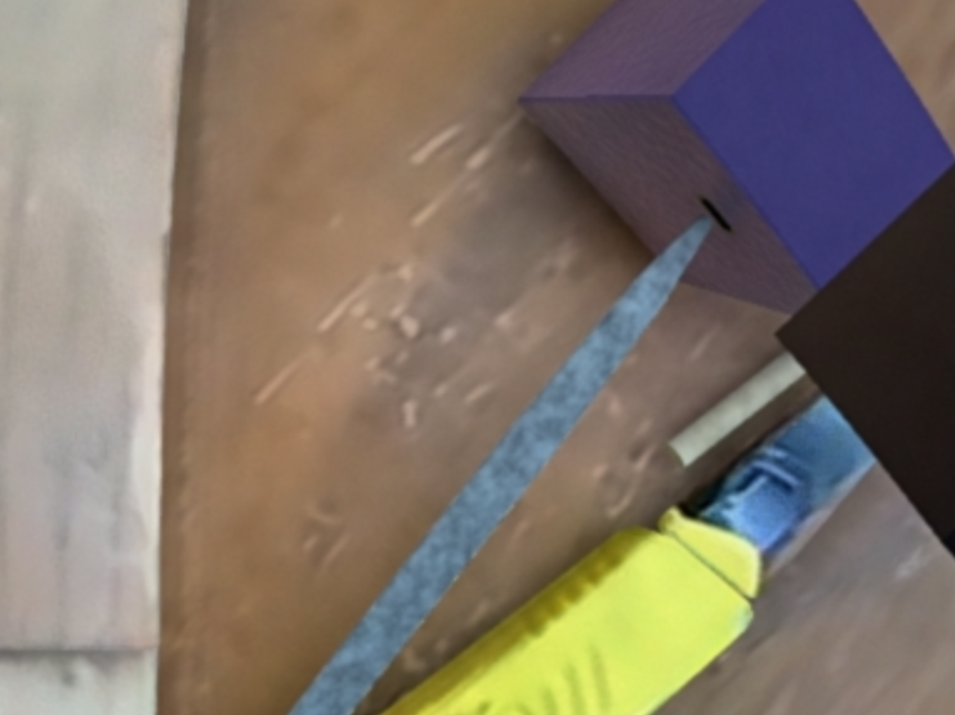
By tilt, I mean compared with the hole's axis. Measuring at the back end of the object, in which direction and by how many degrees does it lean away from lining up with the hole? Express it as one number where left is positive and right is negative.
-4°
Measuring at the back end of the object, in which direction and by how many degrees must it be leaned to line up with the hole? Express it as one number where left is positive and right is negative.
+4°
